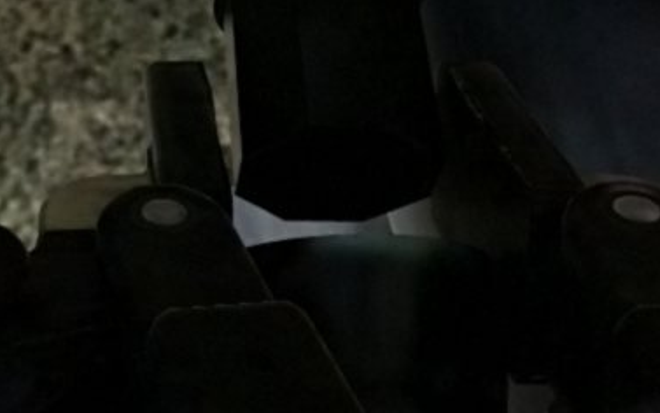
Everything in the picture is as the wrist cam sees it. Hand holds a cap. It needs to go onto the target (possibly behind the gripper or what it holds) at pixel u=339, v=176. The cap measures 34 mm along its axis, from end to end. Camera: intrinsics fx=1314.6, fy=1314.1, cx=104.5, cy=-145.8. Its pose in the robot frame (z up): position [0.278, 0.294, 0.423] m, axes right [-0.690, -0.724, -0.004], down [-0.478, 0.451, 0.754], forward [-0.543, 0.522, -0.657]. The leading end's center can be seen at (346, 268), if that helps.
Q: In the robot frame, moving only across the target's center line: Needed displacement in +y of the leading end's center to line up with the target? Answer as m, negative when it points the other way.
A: 0.0022
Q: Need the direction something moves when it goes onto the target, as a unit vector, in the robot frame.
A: [0.00, 0.00, -1.00]
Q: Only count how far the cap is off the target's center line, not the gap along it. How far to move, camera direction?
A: 4.6 mm away from the camera.
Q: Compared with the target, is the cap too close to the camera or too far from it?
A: Too close
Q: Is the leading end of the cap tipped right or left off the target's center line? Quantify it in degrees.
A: right, 2 deg
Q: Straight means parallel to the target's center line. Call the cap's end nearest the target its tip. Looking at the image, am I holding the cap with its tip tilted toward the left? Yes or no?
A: No
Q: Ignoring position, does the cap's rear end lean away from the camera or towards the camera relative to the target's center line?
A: away
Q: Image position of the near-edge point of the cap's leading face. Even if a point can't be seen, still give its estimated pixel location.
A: (341, 233)
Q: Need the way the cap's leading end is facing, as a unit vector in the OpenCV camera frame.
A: [0.00, -0.87, 0.50]
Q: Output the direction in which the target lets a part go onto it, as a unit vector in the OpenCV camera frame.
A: [0.00, -0.75, 0.66]
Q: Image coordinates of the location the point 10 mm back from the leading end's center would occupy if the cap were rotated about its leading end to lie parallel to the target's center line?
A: (357, 358)
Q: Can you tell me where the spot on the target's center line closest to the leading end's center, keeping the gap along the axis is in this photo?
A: (352, 284)
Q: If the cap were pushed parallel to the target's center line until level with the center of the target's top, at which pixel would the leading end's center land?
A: (333, 158)
